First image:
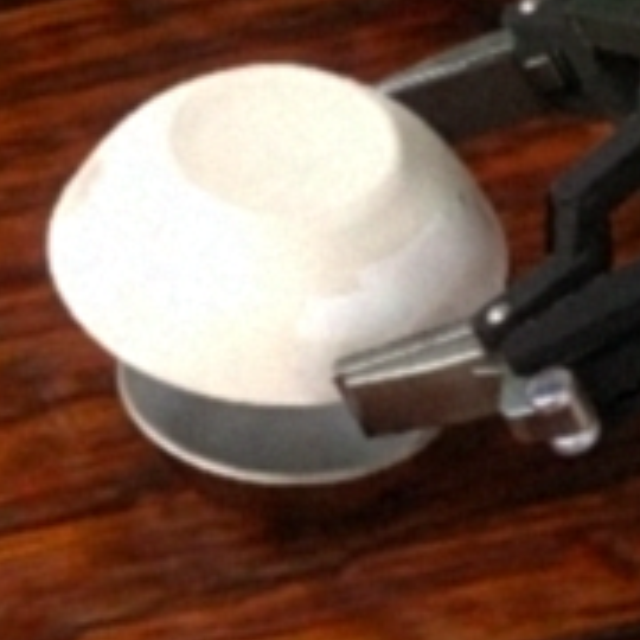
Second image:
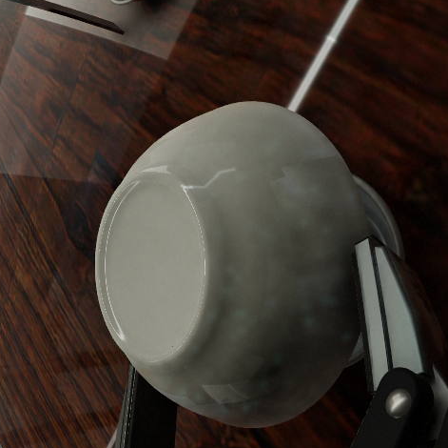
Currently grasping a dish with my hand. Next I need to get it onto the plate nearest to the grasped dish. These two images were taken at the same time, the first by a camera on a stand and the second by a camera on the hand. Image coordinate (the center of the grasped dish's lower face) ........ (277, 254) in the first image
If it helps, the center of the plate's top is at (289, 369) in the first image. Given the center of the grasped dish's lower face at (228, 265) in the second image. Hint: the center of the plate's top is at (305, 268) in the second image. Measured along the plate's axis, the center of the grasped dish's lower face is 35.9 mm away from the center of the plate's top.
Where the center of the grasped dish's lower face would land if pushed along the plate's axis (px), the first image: (273, 381)
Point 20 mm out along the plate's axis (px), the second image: (272, 268)
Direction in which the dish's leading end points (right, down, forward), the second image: [0.72, -0.06, 0.69]
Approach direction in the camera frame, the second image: [0.69, -0.05, 0.73]
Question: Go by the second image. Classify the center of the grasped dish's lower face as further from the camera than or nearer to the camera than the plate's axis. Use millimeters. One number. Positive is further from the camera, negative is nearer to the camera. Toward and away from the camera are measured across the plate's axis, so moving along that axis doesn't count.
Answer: 5
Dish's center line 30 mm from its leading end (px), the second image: (149, 267)
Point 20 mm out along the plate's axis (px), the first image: (291, 299)
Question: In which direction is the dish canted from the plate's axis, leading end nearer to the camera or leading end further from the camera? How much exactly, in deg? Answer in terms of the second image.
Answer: Nearer, 2.5 degrees
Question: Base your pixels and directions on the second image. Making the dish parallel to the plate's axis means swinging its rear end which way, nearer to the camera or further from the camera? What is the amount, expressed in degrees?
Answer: Nearer, 2.5 degrees
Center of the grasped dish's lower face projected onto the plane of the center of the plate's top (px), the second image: (292, 266)
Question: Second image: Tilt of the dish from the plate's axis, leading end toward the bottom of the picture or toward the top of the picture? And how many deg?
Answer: Up, 1.0 degrees
